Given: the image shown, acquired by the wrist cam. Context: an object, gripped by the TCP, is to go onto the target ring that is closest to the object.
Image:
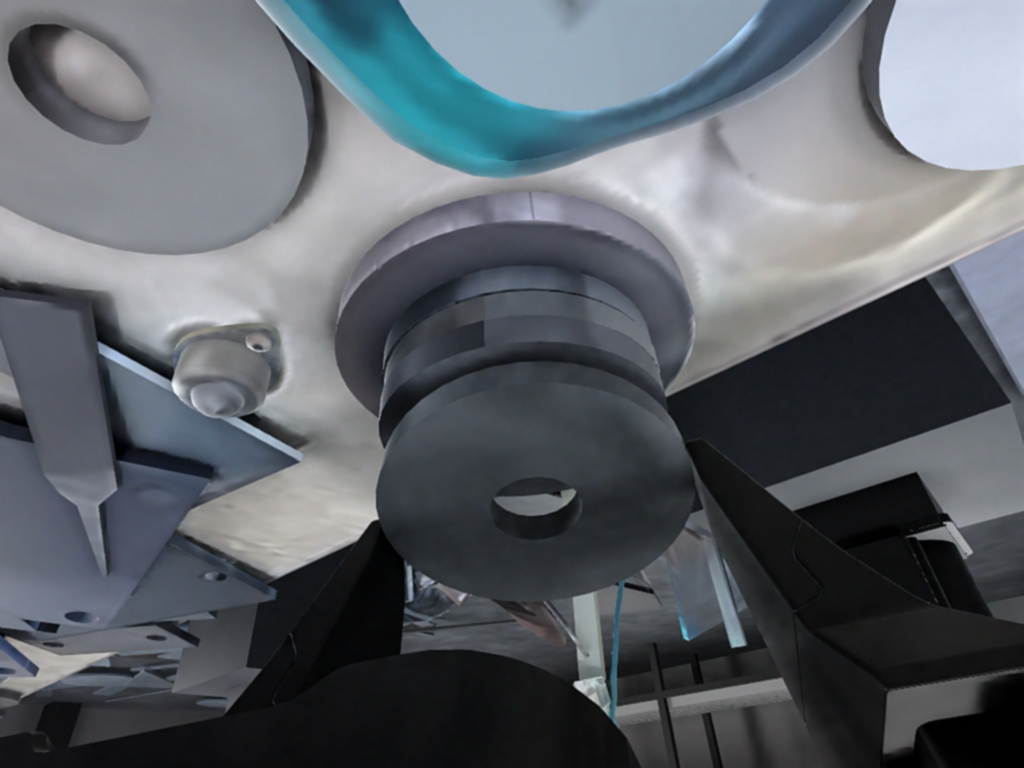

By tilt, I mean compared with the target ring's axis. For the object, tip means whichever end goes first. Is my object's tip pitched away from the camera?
Yes.

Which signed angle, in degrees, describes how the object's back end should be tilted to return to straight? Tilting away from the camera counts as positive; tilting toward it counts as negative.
+17°

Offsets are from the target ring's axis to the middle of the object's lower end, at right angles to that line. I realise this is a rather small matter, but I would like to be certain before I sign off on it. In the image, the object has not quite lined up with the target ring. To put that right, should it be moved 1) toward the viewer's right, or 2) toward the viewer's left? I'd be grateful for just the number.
2

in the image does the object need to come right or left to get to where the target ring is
left

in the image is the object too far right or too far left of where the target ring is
too far right
